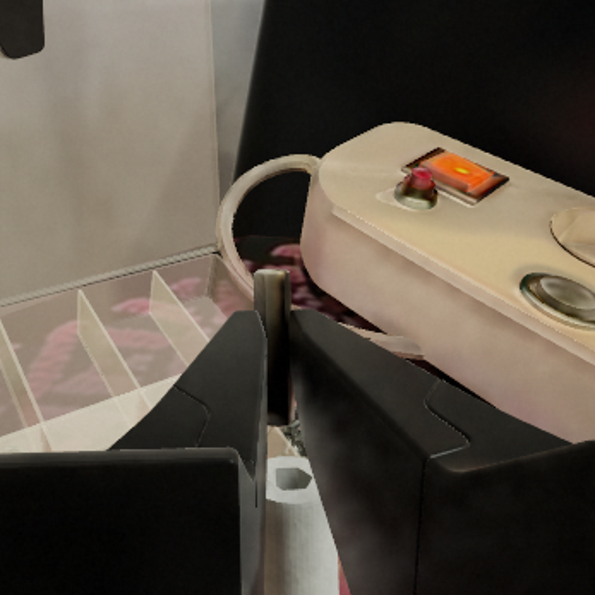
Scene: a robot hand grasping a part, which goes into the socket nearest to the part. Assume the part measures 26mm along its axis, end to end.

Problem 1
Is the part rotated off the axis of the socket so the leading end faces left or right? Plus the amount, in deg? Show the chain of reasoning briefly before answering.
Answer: Leading end at (276, 421)
20 mm back along its center line: (272, 305)
If it were straight, that would be at (273, 307)
The difference has a component of 0.4 px left
At about 5.89 px/mm, that's 0.4 / 5.89 = 0.1 mm
Its rear end leans asin(0.1 / 20) = 0° that way
Answer: 0 degrees
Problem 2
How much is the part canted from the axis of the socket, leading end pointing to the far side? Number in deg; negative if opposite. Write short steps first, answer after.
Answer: If it were straight, the part would be seen about 65° from end-on
It's seen about 70° from end-on
Its rear end leans 70 - 65 = 5° to the far side, so its leading end points to the near side
Answer: -5
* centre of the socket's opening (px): (290, 478)
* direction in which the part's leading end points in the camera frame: [0.04, 1.00, 0.00]
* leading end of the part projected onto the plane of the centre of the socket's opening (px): (278, 483)
